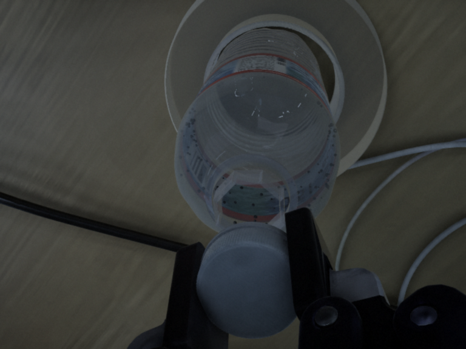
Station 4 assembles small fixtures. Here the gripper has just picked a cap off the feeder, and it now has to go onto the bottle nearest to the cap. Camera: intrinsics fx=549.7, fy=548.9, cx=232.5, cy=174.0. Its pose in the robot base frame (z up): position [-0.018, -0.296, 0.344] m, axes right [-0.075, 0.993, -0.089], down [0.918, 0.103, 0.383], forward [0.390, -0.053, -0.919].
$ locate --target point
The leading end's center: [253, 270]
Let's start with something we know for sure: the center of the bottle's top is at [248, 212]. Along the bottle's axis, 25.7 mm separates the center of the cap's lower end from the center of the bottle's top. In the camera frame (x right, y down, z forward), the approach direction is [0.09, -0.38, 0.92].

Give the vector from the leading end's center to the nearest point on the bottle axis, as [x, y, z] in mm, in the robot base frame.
[-4.4, -3.3, 0.0]
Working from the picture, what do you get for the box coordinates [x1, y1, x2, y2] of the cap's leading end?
[201, 221, 307, 317]
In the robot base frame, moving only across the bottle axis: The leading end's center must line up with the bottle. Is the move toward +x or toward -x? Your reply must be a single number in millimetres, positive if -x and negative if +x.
+4.4
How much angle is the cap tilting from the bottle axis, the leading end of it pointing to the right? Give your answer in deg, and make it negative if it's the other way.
+3
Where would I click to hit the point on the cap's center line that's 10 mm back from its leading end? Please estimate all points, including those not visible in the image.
[250, 288]
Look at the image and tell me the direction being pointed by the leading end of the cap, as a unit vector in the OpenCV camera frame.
[0.13, -0.28, 0.95]
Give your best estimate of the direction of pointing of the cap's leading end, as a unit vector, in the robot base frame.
[0.10, 0.05, -0.99]
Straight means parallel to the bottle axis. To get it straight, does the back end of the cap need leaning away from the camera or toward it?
Away from the camera
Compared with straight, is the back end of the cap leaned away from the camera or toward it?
Toward the camera
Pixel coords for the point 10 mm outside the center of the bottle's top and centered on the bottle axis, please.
[246, 227]
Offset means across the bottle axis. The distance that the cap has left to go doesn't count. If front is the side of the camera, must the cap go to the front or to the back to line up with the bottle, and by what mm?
To the front, 4.3 mm.
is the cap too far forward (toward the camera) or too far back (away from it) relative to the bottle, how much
too far back, 4.3 mm
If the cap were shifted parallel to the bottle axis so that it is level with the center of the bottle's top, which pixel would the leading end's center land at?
[258, 226]
